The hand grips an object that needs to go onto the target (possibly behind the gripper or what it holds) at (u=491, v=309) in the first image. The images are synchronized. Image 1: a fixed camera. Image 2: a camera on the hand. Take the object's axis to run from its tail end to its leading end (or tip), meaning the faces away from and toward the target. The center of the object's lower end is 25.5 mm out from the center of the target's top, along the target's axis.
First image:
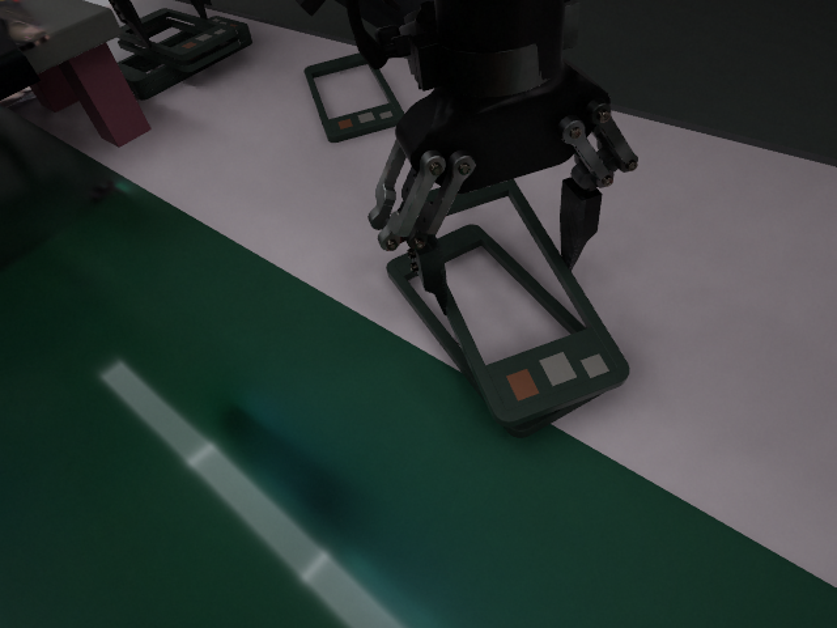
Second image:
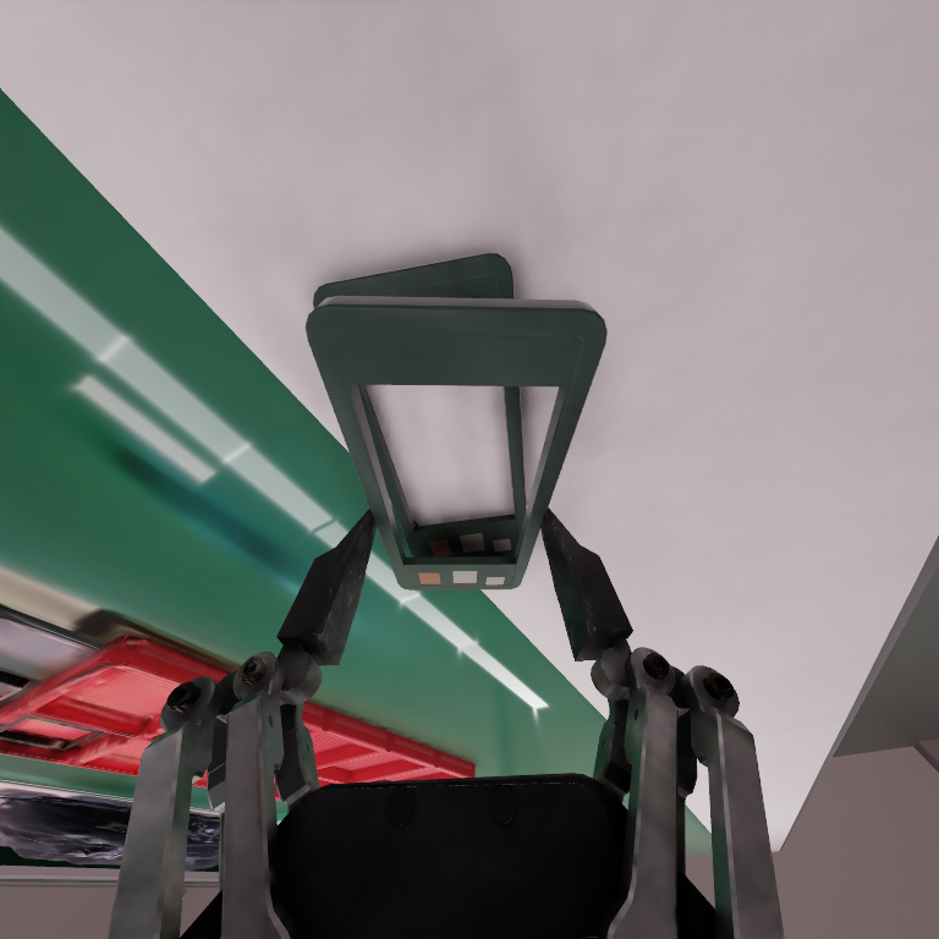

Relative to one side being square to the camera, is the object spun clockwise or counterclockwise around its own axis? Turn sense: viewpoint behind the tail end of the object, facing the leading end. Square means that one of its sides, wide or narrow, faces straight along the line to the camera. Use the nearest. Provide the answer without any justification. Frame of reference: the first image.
Counterclockwise
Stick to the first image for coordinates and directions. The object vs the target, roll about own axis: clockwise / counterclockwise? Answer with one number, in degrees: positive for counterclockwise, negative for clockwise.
-9.7
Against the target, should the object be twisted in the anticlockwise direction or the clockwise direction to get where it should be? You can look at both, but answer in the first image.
anticlockwise
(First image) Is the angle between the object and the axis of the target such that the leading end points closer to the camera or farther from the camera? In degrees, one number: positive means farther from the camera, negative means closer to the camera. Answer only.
11.0
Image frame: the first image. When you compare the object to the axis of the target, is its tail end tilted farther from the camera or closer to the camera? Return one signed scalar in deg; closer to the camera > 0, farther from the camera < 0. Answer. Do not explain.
11.0
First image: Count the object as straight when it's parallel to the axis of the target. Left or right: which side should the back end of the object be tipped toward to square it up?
Left
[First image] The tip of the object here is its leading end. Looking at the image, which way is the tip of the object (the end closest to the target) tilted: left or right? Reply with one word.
left
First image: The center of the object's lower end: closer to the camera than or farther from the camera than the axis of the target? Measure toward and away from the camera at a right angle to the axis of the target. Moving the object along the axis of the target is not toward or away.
Closer
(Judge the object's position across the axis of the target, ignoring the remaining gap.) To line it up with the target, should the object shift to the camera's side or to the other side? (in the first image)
the other side
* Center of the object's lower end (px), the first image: (502, 284)
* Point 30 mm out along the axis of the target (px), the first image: (489, 275)
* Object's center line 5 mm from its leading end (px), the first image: (502, 280)
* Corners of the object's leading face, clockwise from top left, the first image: (397, 207), (505, 172), (633, 381), (499, 432)
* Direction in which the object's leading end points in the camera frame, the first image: [0.08, 0.52, 0.85]
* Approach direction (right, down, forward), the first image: [0.14, 0.67, 0.73]
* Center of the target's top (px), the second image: (449, 460)
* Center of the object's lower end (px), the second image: (459, 501)
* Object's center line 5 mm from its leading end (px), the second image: (459, 510)
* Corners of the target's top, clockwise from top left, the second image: (302, 286), (513, 246), (530, 556), (416, 569)
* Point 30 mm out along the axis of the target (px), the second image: (446, 497)
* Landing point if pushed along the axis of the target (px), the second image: (459, 470)
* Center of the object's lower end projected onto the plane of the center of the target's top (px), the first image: (503, 313)
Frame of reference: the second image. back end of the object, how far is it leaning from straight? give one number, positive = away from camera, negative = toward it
+11.6°
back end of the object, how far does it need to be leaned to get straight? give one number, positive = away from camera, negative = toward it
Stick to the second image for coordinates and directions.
-11.6°
